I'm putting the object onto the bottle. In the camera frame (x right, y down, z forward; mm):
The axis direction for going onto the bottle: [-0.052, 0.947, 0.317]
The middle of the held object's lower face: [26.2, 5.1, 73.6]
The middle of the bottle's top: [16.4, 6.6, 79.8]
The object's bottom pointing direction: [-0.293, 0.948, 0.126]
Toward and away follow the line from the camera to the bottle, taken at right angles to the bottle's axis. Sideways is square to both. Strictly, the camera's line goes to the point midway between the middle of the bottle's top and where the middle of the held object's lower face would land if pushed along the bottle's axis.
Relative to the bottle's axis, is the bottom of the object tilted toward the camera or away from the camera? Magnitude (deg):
15° toward
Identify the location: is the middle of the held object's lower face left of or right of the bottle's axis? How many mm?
10.8 mm right
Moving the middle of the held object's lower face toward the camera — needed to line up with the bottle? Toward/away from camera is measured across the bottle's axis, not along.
No
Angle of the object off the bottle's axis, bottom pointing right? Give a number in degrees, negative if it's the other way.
-10
